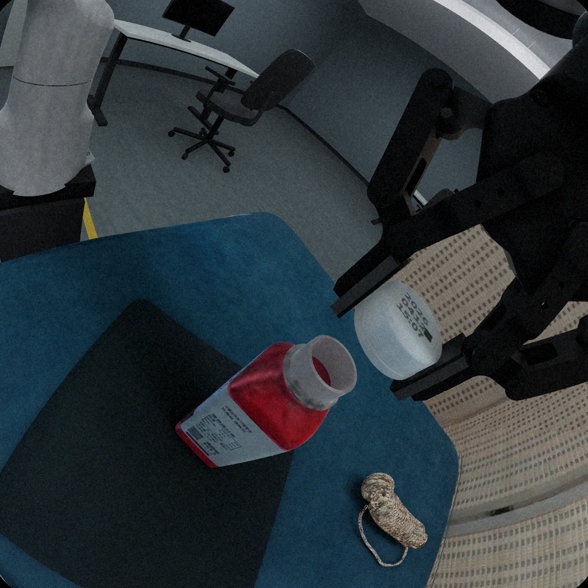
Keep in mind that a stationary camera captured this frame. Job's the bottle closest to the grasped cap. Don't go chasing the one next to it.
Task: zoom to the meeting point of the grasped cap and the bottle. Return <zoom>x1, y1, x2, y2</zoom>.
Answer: <zoom>280, 230, 490, 440</zoom>
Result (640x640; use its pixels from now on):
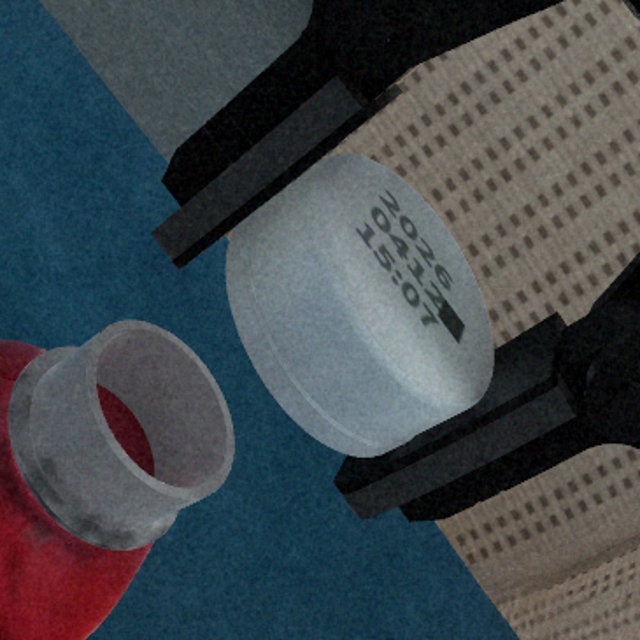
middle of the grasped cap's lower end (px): (326, 327)
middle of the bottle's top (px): (166, 405)
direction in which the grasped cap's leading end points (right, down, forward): [-0.53, 0.53, 0.66]
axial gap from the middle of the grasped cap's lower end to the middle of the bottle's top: 34.4 mm
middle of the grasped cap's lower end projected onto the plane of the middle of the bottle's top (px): (167, 425)
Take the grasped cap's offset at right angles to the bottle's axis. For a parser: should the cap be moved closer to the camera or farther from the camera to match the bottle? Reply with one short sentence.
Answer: It should be moved farther from the camera.
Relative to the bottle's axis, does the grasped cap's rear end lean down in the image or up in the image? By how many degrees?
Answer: down, 1 deg
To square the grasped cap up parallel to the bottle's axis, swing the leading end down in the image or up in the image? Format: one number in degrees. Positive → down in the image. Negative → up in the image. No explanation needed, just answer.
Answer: +1
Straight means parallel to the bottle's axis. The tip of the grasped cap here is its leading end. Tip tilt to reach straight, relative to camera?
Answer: 5° toward the camera.
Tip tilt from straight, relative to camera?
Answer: 5° away from the camera.
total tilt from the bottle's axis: 5 deg
